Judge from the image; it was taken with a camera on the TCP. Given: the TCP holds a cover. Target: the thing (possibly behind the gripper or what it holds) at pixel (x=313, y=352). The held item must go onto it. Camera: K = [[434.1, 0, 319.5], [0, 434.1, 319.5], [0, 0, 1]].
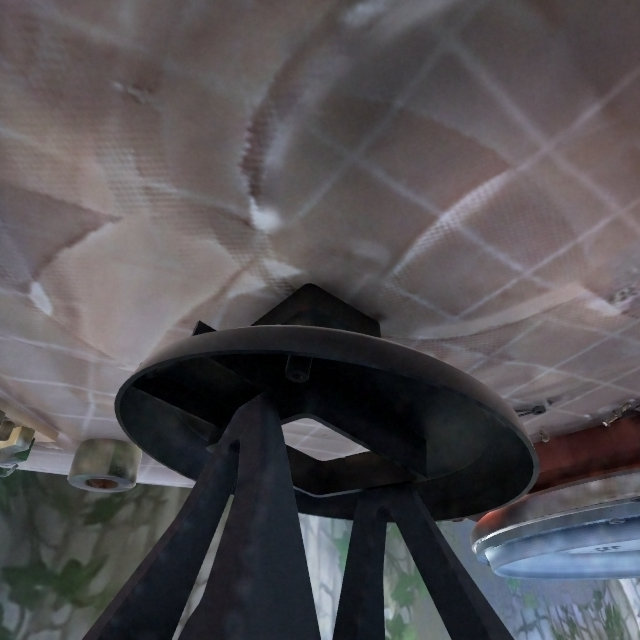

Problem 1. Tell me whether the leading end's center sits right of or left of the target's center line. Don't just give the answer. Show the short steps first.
Leading end at (318, 423), target at (313, 352)
Gap along the axis ≈ 42.7 mm
Pushed straight on, it lands at (314, 322)
Its miss has a component of 2.7 px right
Scale that way ≈ 2.39 px/mm
Offset = 2.7 / 2.39 = 1.1 mm
Answer: Right

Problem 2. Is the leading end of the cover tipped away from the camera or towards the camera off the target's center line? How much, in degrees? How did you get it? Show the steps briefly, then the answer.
If it were straight, the cover would be seen about 66° from end-on
It's seen about 66° from end-on
Its tail end leans 66 - 66 = 0°
Answer: 0°

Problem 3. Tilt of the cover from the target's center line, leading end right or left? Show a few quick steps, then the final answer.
Leading end at (318, 423)
10 mm back along its center line: (313, 451)
If it were straight, that would be at (318, 452)
The difference has a component of 5.5 px left
At about 3.08 px/mm, that's 5.5 / 3.08 = 1.8 mm
Its tail end leans asin(1.8 / 10) = 10° that way, so its leading end points right
Answer: Right

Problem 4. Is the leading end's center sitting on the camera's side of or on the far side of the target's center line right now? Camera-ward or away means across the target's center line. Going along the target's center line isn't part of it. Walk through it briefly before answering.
Leading end at (318, 423), target at (313, 352)
Gap along the axis ≈ 42.7 mm
Pushed straight on, it lands at (314, 322)
Its miss has a component of 30.3 px towards the camera
Scale that way ≈ 1.36 px/mm
Offset = 30.3 / 1.36 = 22.3 mm
Answer: Camera's side
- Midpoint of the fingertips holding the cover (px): (323, 437)
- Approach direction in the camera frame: [-0.03, -0.80, 0.60]
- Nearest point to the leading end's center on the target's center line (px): (315, 447)
